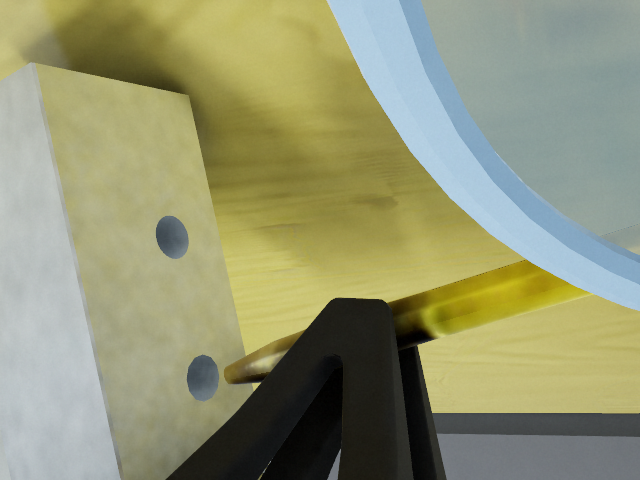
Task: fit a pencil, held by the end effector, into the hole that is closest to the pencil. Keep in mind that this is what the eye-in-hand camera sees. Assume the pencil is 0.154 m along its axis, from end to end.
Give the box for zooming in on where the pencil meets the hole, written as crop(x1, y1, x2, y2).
crop(110, 290, 300, 480)
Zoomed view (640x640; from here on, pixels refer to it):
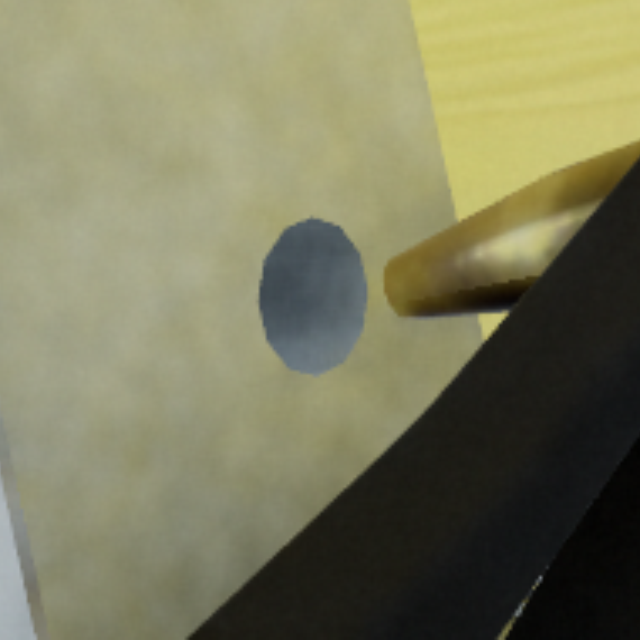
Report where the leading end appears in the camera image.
(403, 287)
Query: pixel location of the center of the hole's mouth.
(315, 295)
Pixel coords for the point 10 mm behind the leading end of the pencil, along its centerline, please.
(512, 254)
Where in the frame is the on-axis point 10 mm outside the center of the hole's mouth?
(410, 286)
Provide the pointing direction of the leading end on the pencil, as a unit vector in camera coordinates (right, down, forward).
[-0.86, 0.34, 0.38]
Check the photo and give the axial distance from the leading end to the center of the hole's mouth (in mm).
12.7 mm
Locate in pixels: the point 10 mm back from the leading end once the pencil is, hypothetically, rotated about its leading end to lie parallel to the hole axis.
(509, 276)
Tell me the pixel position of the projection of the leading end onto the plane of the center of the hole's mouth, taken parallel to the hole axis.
(280, 299)
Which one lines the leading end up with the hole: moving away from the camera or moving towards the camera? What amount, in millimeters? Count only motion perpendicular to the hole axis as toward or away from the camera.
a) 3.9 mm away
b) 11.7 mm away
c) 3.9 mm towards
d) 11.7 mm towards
a
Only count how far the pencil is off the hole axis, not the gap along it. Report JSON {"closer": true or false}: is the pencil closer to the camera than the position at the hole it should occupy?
{"closer": true}
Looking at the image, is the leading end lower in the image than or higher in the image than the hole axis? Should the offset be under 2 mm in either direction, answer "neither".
neither
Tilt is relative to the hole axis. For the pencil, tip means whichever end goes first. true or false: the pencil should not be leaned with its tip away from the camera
false
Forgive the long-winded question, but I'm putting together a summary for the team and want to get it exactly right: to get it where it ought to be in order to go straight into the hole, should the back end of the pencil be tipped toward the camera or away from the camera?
Toward
